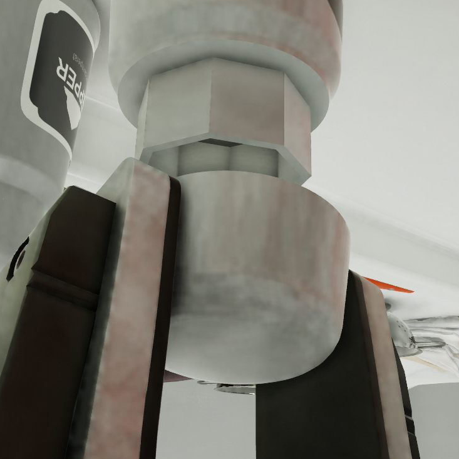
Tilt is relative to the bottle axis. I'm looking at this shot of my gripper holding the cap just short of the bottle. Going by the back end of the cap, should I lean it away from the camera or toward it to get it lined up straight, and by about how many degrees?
Away from the camera, 15°
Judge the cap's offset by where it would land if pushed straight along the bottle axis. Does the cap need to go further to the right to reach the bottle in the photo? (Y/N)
N
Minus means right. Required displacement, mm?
2.4 mm
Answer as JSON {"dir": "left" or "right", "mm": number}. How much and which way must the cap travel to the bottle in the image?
{"dir": "left", "mm": 2.4}
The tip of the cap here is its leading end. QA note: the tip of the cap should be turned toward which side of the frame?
Left
